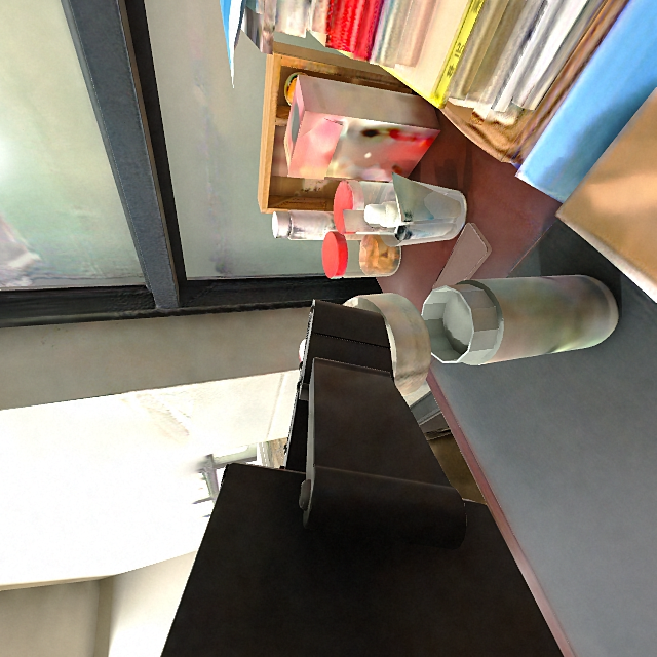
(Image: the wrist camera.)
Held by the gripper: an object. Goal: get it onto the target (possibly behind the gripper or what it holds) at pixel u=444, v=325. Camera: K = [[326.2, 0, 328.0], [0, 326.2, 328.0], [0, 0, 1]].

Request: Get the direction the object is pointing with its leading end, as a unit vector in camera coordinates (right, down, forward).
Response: [0.85, -0.10, 0.52]
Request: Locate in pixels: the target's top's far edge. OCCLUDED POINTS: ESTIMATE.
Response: (420, 328)
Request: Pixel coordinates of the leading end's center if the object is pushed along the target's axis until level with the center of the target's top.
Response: (463, 336)
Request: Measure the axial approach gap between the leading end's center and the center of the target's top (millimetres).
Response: 54.9 mm
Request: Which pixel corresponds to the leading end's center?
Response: (390, 344)
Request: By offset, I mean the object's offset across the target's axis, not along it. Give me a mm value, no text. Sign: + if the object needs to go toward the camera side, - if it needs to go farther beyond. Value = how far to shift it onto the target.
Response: -17.6
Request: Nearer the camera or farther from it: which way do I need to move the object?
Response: Farther from it.
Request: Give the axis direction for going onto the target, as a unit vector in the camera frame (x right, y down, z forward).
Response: [0.94, -0.09, 0.34]
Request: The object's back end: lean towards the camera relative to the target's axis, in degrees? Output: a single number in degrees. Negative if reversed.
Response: 11.5
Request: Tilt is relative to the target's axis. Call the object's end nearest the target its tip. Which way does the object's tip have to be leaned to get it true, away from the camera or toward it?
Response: Toward
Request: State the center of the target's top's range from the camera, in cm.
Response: 24.2 cm
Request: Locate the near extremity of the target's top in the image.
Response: (473, 321)
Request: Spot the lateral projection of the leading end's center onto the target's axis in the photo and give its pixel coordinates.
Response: (374, 332)
